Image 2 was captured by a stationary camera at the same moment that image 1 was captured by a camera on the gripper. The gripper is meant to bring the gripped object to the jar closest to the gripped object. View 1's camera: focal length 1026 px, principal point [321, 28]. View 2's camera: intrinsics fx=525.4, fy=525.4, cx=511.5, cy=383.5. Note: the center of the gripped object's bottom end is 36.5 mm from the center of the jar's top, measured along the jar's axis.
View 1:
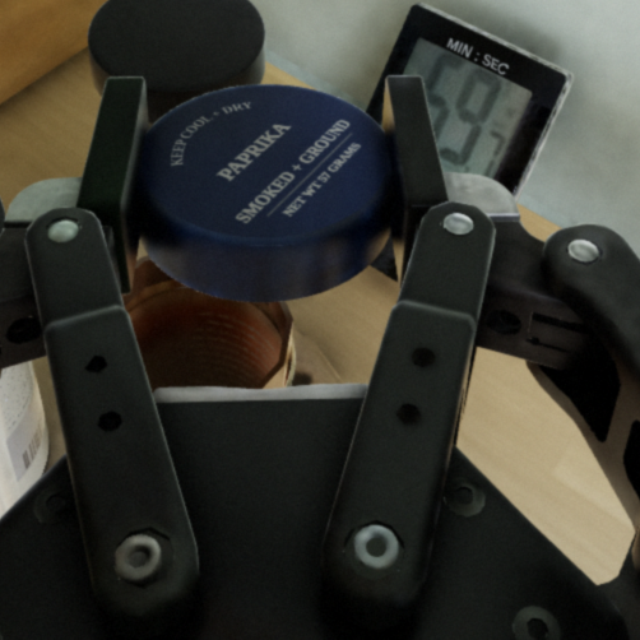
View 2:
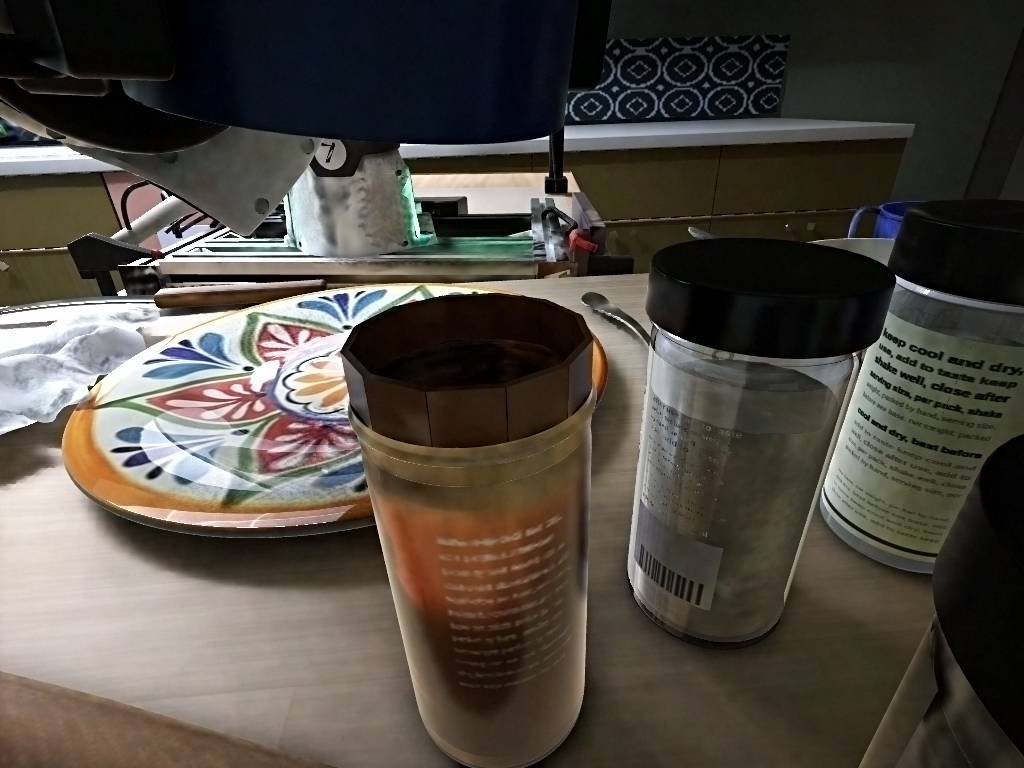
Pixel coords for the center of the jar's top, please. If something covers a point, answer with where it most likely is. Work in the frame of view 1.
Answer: [191, 325]
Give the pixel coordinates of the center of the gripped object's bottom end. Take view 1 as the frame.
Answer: [265, 209]
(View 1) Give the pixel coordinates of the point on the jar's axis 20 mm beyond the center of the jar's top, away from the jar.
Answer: [189, 269]
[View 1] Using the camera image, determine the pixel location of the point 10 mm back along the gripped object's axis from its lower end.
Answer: [265, 168]
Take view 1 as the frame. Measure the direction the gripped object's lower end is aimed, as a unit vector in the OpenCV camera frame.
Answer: [-0.02, 0.86, 0.51]
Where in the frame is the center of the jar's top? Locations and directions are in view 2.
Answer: [468, 332]
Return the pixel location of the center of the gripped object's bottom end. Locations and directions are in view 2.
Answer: [364, 101]
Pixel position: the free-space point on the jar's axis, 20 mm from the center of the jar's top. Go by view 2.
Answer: [459, 216]
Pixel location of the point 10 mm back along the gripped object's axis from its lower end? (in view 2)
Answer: [360, 3]
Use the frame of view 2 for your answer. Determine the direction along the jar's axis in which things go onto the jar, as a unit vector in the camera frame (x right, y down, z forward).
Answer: [0.03, 0.88, 0.47]
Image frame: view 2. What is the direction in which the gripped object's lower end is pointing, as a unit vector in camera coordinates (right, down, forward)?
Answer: [-0.10, 0.82, 0.56]
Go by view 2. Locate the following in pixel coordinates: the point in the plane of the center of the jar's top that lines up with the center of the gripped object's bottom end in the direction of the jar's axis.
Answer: [402, 363]
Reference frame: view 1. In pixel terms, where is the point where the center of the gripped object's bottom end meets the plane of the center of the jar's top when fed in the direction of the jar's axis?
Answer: [262, 316]
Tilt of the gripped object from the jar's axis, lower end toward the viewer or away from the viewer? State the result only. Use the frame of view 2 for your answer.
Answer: away
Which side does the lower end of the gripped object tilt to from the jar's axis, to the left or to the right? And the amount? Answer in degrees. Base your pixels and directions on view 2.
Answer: 7 degrees left
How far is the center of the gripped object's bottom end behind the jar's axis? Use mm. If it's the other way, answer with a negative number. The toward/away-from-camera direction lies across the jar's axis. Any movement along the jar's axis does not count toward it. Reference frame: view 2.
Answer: -10
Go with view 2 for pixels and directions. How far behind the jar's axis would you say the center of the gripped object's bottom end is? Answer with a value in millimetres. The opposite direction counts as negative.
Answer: -10
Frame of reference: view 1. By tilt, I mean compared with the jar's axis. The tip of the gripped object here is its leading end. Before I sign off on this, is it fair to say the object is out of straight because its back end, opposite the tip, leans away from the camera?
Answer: Yes
